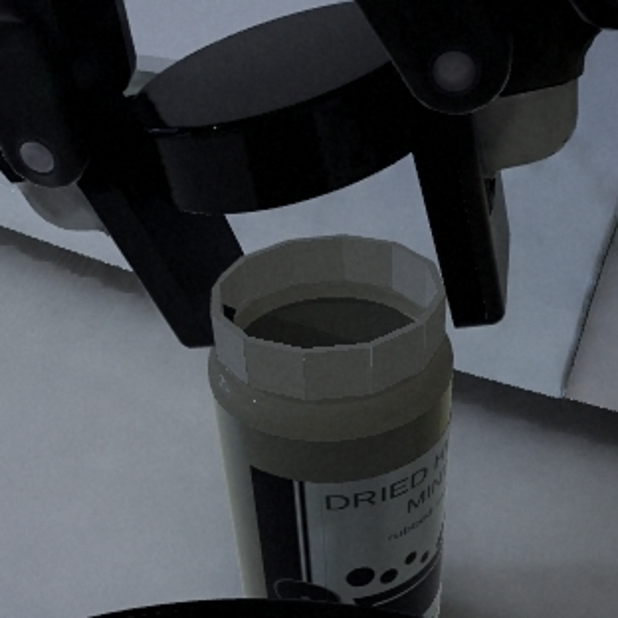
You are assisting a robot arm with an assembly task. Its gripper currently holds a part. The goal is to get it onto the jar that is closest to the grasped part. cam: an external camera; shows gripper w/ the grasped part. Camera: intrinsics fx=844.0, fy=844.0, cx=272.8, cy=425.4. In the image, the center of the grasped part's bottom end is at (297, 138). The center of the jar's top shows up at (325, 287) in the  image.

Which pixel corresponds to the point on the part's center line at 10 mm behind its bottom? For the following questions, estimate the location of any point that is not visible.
(278, 70)
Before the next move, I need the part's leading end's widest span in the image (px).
307
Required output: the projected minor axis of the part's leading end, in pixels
109
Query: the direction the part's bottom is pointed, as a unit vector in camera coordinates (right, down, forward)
[0.28, 0.75, 0.60]
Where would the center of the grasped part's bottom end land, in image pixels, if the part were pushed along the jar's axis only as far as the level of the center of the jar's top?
(307, 284)
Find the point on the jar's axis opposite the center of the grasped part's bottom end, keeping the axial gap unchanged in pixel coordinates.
(318, 140)
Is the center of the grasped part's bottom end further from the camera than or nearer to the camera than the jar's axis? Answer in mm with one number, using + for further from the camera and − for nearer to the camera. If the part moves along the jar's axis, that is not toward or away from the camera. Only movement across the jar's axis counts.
+1.5
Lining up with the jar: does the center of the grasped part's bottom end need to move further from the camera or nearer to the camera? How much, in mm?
1.5 mm nearer
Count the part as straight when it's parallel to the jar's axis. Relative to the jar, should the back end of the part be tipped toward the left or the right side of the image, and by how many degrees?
Toward the right side, 12 degrees
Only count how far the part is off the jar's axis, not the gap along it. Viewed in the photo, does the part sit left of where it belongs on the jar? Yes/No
Yes
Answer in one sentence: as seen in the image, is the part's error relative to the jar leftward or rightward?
Its error is leftward.
